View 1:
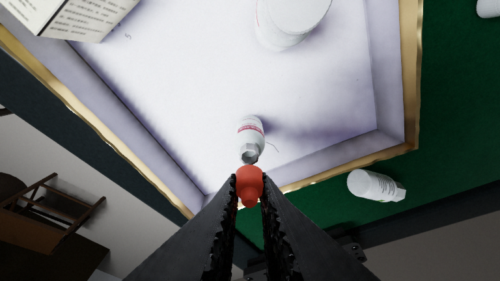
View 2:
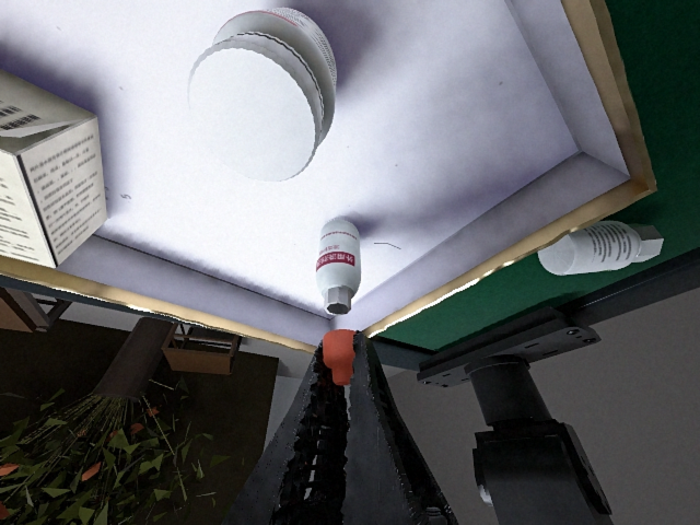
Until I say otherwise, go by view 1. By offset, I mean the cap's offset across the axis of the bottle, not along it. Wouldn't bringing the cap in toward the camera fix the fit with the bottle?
Yes
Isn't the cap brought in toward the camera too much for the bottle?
No
